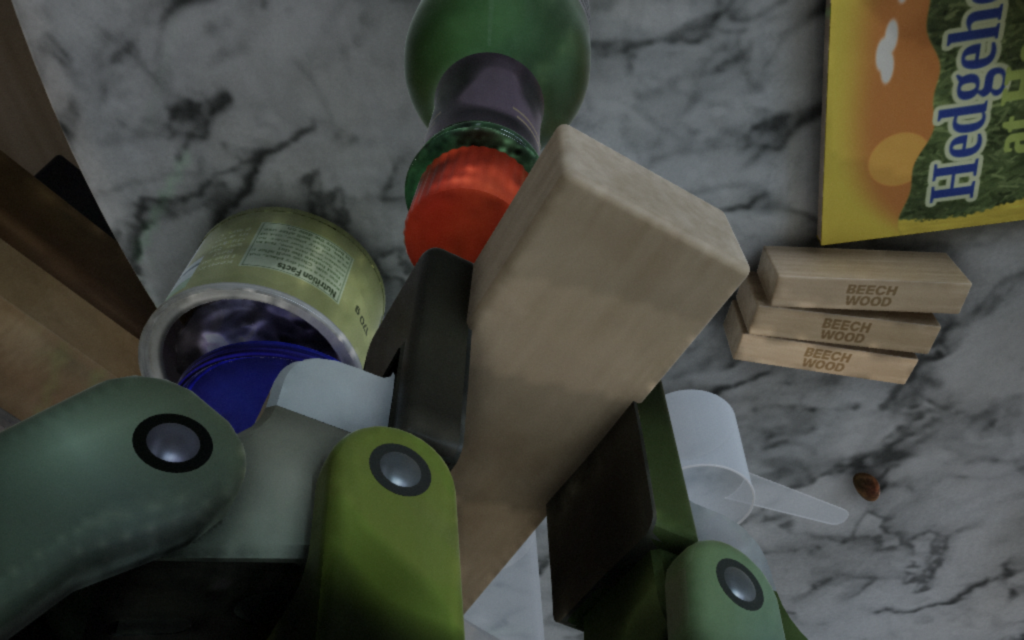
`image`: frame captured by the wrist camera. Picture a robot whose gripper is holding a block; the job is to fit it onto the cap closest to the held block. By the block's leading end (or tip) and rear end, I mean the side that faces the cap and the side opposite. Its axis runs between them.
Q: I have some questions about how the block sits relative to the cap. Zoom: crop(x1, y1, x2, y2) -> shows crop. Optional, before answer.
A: crop(200, 50, 790, 640)
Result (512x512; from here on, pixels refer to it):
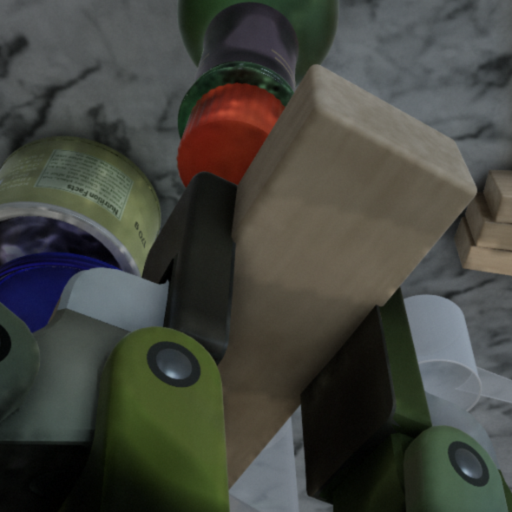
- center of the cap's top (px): (233, 169)
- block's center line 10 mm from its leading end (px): (261, 319)
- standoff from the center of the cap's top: 30.7 mm
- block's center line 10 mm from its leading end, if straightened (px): (259, 321)
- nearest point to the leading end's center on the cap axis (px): (218, 265)
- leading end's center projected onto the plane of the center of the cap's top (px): (269, 182)
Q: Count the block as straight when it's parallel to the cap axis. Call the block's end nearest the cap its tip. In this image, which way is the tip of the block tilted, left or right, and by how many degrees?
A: Left, 2 degrees
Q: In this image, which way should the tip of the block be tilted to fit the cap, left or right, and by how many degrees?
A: Right, 2 degrees
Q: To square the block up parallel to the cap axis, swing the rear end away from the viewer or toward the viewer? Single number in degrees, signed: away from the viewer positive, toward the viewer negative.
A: +2
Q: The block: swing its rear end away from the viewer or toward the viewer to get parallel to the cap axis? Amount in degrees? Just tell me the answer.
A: 2° away
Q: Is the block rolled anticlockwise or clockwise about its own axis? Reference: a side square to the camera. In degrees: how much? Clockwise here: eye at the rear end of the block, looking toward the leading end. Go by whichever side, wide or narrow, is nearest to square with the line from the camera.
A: 28° clockwise
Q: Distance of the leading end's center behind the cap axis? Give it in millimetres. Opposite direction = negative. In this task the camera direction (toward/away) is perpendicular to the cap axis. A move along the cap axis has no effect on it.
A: +2.1
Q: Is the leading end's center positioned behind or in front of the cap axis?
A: behind
